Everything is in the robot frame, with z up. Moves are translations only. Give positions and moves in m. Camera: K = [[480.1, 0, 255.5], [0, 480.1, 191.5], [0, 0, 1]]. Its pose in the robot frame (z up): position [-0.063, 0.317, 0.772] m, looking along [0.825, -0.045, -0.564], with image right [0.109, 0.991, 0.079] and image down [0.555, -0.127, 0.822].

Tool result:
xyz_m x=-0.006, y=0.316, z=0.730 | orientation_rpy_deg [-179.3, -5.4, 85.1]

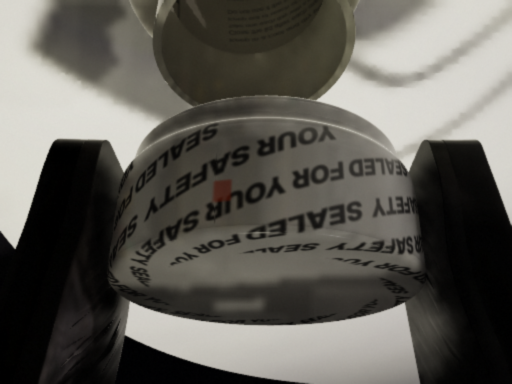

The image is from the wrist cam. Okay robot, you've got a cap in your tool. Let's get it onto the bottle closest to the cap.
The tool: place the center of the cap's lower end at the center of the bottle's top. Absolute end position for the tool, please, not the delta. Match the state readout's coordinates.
x=-0.011, y=0.317, z=0.708
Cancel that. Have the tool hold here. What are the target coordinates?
x=-0.006, y=0.316, z=0.730
